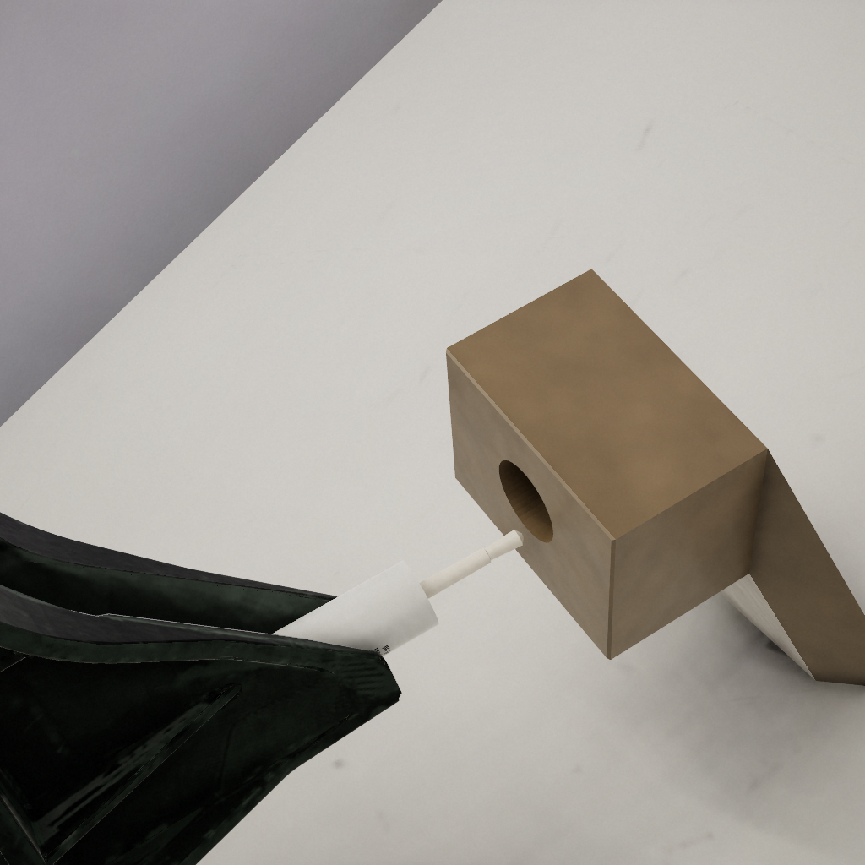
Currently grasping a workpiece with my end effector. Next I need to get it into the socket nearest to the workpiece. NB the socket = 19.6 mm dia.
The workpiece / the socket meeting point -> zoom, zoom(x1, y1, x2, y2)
zoom(270, 390, 630, 750)
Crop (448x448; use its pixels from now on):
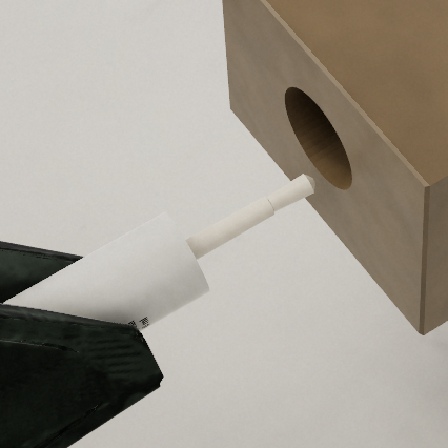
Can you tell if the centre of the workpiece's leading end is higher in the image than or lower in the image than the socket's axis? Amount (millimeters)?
5.7 mm lower
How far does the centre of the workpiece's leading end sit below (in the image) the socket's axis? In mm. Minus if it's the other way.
5.7
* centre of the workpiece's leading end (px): [313, 180]
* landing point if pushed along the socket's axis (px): [324, 174]
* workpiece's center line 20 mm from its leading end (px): [211, 238]
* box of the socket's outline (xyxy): [284, 87, 352, 189]
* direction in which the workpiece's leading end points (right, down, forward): [0.87, -0.48, 0.15]
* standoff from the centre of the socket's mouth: 2.2 mm
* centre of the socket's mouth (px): [318, 138]
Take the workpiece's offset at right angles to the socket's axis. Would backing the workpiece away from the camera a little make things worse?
Yes
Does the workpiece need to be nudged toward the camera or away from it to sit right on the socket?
Toward it
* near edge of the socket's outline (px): [334, 128]
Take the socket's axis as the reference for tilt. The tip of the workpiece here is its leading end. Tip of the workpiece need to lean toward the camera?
No
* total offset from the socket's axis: 8.8 mm
